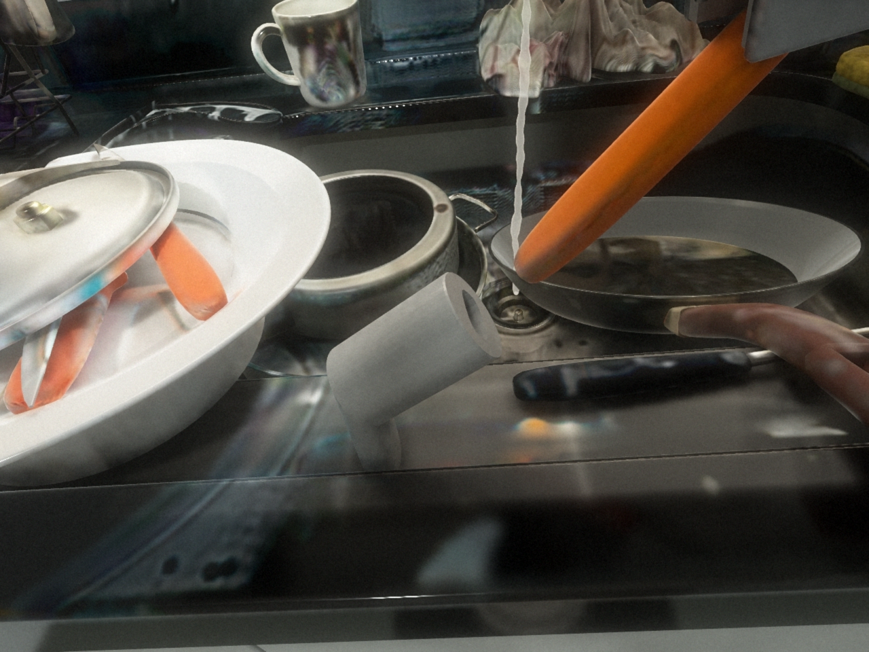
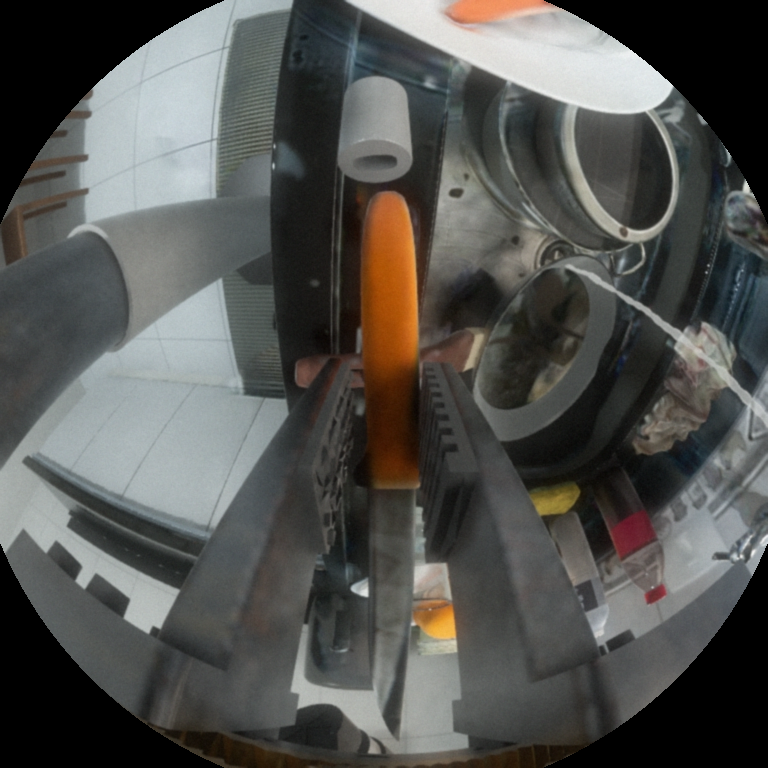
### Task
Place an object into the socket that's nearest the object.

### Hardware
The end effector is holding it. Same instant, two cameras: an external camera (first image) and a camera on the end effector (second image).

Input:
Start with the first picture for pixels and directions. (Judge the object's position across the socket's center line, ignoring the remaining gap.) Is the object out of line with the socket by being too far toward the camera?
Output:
No
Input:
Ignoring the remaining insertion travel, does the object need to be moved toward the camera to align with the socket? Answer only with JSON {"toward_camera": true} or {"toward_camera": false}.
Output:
{"toward_camera": true}
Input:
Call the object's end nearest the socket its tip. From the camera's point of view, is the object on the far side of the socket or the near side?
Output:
The far side
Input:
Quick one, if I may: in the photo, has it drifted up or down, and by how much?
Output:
Up, 2.9 mm
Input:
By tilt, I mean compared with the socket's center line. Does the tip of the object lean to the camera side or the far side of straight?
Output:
It leans to the far side, by 10°.
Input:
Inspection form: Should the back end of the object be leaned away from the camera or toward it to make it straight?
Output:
The back end should be leaned 10° away from the camera.
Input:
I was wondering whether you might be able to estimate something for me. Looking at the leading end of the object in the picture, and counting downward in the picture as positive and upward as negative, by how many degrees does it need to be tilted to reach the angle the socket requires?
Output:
-12°
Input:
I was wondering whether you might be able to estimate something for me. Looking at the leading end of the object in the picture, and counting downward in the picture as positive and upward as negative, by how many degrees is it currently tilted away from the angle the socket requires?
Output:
+12°
